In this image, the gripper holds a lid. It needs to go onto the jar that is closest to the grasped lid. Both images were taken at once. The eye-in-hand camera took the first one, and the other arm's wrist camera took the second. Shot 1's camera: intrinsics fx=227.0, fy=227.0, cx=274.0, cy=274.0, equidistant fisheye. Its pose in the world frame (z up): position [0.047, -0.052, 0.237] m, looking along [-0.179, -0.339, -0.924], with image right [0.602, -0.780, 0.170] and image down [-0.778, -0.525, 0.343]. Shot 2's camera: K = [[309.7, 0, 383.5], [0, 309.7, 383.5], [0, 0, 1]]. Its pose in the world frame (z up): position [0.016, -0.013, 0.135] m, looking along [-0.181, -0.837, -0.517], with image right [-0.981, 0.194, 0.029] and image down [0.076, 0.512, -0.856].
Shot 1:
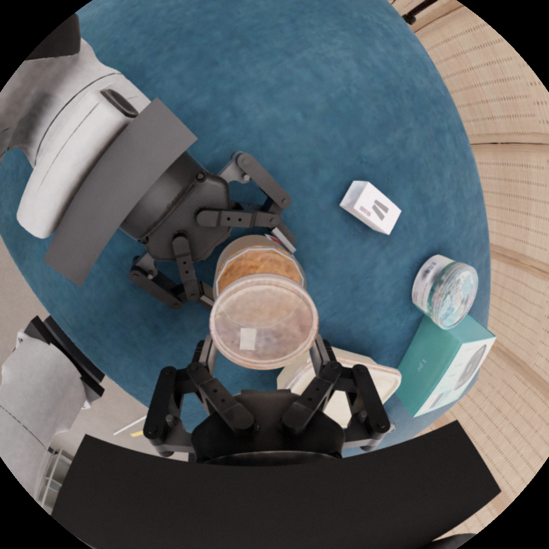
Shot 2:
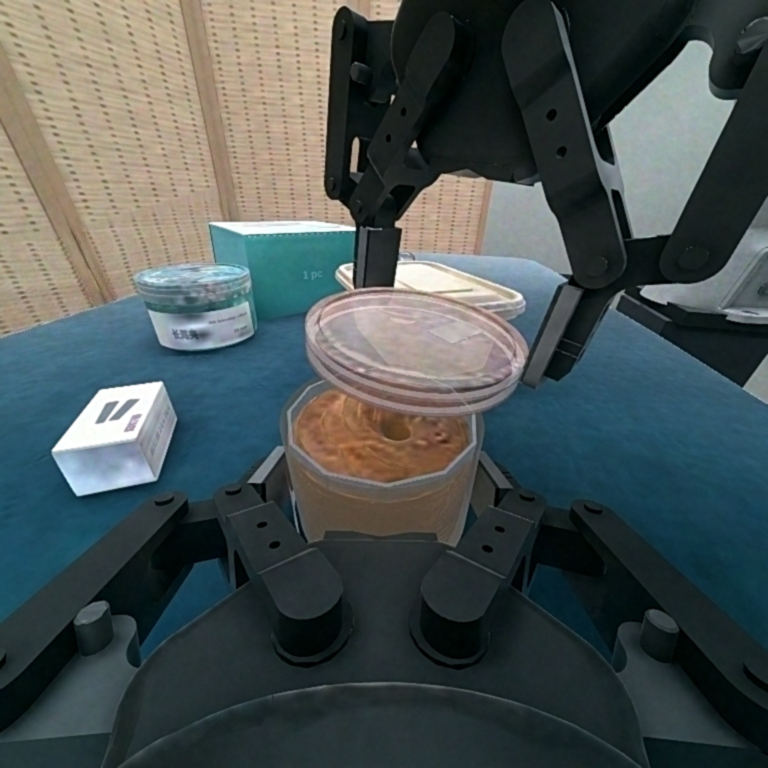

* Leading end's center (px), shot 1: [264, 322]
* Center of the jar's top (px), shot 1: [260, 291]
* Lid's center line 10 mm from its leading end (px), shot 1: [264, 329]
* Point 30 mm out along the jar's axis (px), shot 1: [265, 307]
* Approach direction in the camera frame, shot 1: [-0.17, -0.34, 0.92]
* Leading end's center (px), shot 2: [412, 348]
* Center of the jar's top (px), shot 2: [382, 411]
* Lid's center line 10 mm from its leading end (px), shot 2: [416, 326]
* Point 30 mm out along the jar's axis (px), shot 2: [384, 346]
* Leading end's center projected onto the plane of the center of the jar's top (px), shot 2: [408, 395]
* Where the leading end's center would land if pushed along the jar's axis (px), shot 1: [260, 308]

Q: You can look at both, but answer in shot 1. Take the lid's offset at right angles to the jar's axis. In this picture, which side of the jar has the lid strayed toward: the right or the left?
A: It has strayed toward the left.

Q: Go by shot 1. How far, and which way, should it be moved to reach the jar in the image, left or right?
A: 4 mm right

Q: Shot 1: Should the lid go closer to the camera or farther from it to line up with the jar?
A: Closer

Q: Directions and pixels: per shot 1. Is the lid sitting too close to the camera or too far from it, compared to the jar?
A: Too far

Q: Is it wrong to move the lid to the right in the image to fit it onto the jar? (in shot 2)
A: Yes

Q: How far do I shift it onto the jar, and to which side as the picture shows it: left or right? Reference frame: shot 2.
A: 11 mm to the left
